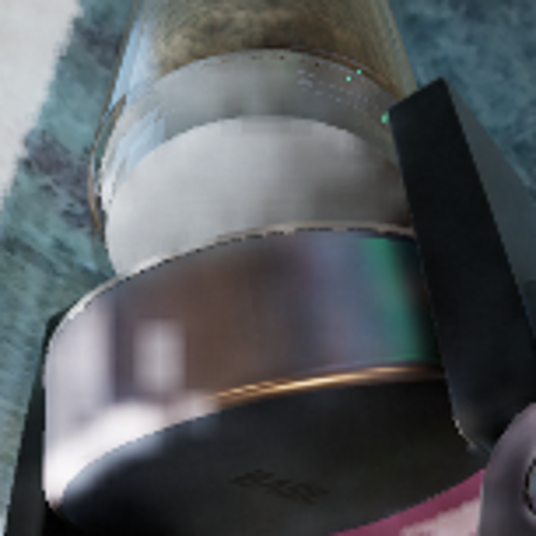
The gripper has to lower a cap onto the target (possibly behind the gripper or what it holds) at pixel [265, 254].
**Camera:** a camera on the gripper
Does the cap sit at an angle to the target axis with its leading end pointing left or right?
left
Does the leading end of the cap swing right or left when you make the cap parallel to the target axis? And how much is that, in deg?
right, 10°
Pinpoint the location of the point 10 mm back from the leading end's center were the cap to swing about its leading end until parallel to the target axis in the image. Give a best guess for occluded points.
(272, 440)
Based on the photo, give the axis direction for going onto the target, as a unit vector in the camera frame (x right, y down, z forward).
[-0.01, -0.56, 0.83]
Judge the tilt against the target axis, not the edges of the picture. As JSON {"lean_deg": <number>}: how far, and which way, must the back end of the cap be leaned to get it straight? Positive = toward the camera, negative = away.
{"lean_deg": 9}
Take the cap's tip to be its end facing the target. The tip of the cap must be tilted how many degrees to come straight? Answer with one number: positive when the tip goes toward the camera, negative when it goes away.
-9°
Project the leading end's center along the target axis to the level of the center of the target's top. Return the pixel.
(269, 256)
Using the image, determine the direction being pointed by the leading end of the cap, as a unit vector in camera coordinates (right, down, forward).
[-0.18, -0.67, 0.72]
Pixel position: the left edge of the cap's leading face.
(50, 385)
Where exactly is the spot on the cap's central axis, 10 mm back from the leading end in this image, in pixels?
(290, 446)
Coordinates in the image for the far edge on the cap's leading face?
(266, 439)
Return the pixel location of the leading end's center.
(270, 356)
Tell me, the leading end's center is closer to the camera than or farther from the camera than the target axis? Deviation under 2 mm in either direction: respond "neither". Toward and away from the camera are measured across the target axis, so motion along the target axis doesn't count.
neither
